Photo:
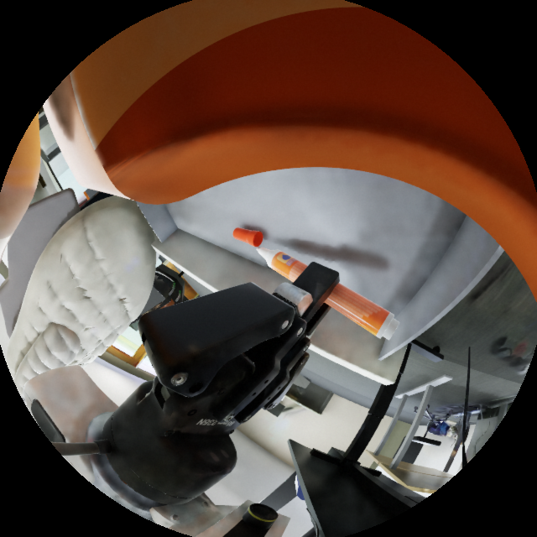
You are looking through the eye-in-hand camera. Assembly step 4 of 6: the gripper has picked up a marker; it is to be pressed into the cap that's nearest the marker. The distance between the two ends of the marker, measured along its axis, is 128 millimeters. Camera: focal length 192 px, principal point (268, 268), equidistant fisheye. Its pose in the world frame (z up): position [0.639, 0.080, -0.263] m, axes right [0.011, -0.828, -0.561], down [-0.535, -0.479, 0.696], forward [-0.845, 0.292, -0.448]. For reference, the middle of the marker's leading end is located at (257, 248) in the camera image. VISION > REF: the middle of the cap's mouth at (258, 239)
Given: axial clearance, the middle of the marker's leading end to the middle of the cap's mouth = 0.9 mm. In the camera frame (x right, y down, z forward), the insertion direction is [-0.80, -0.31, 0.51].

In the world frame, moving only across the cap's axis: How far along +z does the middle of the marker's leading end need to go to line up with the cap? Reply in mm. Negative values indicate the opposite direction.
-5.0
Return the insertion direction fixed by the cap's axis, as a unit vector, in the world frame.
[-0.27, 0.96, 0.00]
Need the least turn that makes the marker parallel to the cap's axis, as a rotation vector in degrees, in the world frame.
[13, 4, -4]
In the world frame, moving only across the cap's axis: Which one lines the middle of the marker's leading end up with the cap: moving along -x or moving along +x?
+x
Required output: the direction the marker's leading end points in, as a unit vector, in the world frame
[-0.34, 0.91, -0.23]
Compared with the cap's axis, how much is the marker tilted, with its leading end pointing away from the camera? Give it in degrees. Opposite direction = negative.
12
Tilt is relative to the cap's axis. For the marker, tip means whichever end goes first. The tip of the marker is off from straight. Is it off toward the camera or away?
away
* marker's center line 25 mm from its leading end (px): (275, 259)
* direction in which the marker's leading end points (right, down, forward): [-0.63, -0.42, 0.65]
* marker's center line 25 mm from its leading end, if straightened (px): (280, 256)
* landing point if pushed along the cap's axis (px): (256, 248)
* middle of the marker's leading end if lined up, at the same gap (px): (258, 239)
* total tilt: 14 degrees
